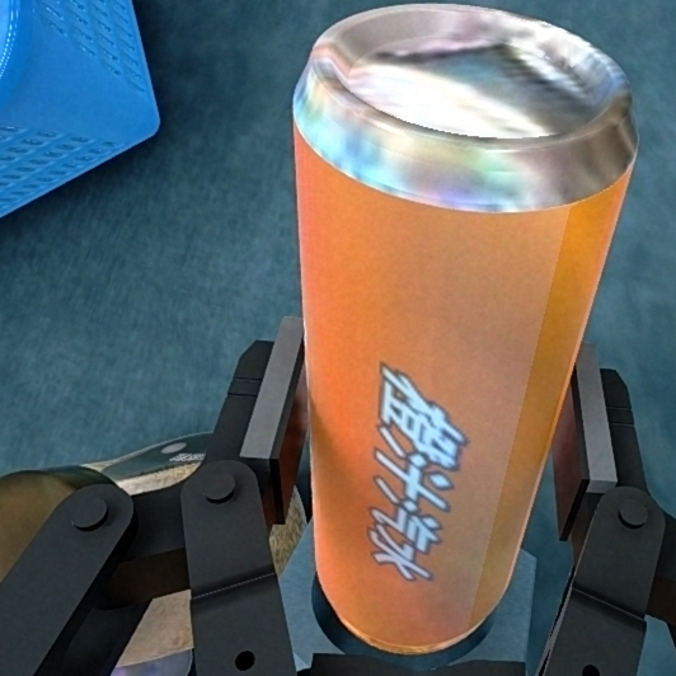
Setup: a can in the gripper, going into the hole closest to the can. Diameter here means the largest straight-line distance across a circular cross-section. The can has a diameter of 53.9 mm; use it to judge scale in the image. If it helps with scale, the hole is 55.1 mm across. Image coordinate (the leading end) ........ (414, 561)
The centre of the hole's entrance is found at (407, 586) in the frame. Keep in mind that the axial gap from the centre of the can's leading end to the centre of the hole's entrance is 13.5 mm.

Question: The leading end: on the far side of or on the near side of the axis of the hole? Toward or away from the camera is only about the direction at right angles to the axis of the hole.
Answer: near side

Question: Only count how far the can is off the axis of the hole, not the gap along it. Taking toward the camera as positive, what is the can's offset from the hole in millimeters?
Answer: 4 mm

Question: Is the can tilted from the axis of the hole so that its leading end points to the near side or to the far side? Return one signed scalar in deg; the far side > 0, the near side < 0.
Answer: +16

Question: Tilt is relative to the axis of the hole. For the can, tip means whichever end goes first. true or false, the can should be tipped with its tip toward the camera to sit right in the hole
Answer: true
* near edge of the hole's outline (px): (398, 671)
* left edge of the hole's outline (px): (313, 579)
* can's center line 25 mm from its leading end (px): (420, 513)
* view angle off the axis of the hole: 43°
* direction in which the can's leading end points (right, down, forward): [-0.14, 0.76, 0.64]
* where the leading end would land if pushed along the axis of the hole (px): (410, 596)
